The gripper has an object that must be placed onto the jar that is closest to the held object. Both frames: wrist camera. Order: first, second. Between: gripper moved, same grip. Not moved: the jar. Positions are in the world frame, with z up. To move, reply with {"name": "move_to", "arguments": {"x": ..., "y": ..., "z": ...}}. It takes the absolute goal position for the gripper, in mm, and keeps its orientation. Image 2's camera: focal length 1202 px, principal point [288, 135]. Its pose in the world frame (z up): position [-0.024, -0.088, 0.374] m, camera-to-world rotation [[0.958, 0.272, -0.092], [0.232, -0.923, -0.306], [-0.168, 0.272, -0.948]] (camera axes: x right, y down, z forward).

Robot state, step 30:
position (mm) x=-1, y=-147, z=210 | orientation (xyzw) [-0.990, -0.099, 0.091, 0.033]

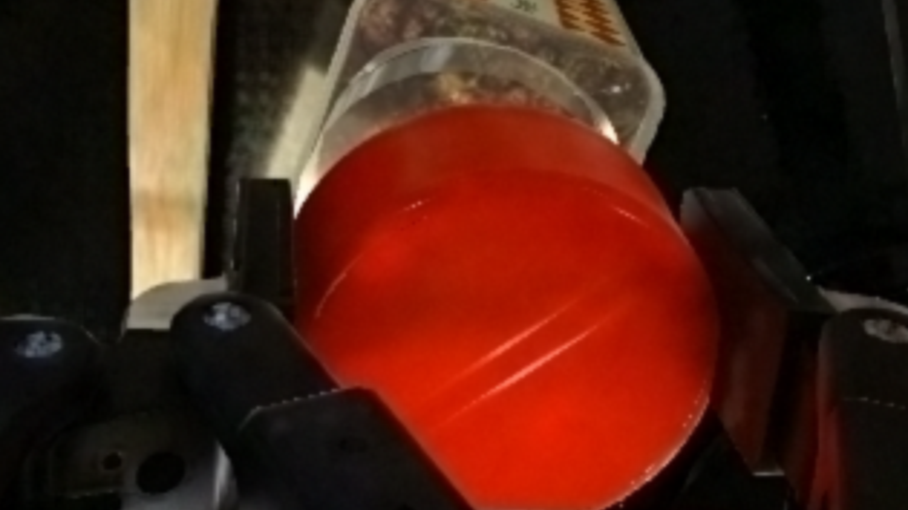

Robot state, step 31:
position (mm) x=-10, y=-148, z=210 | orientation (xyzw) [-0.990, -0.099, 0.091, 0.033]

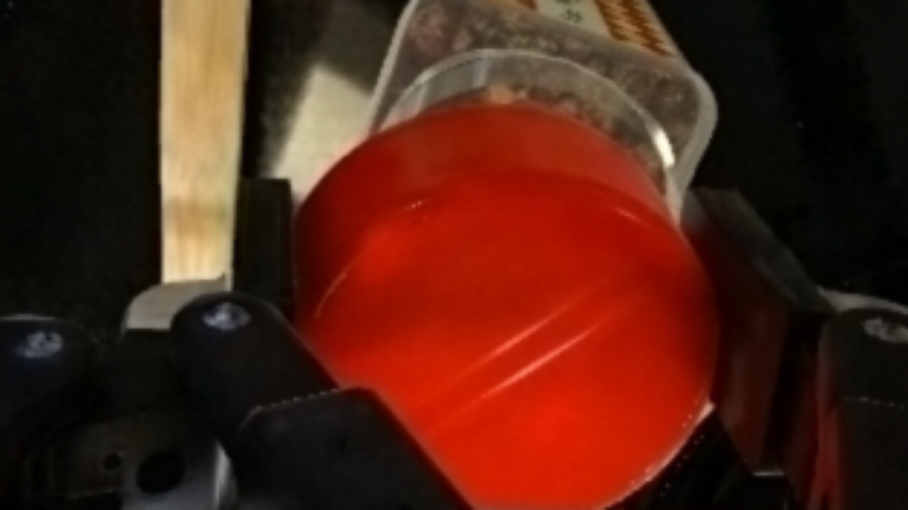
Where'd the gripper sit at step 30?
x=-1, y=-147, z=210
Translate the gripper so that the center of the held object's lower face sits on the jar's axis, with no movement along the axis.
{"name": "move_to", "arguments": {"x": -5, "y": -146, "z": 210}}
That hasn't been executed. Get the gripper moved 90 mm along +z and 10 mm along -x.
{"name": "move_to", "arguments": {"x": -20, "y": -148, "z": 300}}
